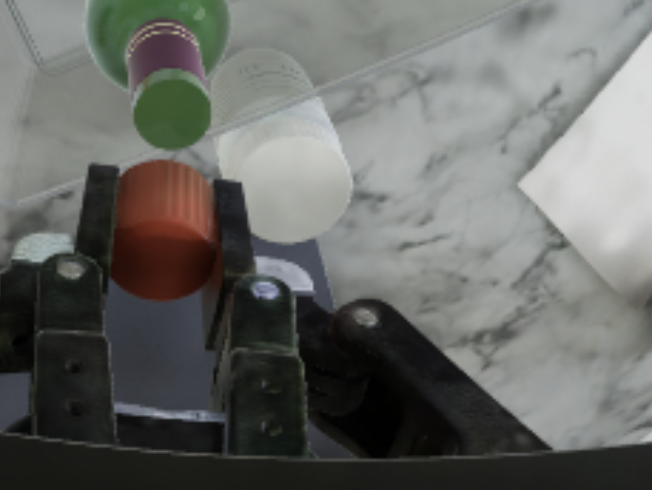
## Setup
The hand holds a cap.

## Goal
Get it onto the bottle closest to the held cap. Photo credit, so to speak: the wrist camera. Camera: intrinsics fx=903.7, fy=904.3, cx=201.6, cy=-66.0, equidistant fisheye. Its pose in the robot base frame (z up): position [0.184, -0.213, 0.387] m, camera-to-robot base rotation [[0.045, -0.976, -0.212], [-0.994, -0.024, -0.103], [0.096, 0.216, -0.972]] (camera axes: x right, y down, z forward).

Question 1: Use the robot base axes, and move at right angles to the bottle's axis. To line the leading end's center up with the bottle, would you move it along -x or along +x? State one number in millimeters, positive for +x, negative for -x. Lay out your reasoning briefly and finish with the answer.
Move right ≈ 5.5 mm, along [0.15, -0.99, 0.00]
Move to the far side ≈ -5.7 mm, along [-0.99, -0.15, 0.00]
x: 5.5 × 0.15 + -5.7 × -0.99 = 6.5 mm
=> 6.5

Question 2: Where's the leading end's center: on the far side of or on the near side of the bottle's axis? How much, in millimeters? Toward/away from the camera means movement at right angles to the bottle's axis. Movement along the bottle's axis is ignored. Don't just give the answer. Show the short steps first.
Leading end at (161, 202), bottle at (172, 115)
Gap along the axis ≈ 34.9 mm
Pushed straight on, it lands at (154, 137)
Its miss has a component of 19.6 px to the far side
Scale that way ≈ 3.45 px/mm
Offset = 19.6 / 3.45 = 5.7 mm
=> 5.7 mm to the far side

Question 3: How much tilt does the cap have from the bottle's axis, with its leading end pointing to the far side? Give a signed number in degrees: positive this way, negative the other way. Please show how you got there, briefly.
If it were straight, the cap would be seen about 30° from end-on
It's seen about 36° from end-on
Its tail end leans 36 - 30 = 6° to the far side, so its leading end points to the near side
=> -6

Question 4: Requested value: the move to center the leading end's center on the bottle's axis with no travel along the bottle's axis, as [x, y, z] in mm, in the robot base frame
[6.5, -4.6, 0.0]

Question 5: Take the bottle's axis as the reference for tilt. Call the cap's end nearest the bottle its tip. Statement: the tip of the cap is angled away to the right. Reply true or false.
true

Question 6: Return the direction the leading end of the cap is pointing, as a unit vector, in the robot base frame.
[0.12, -0.06, -0.99]

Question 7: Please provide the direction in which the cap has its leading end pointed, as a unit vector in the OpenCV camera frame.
[-0.03, -0.33, 0.94]

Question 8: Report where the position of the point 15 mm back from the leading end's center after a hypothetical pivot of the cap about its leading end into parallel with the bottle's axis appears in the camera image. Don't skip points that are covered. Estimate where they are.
(165, 236)

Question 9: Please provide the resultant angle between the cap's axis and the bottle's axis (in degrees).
8
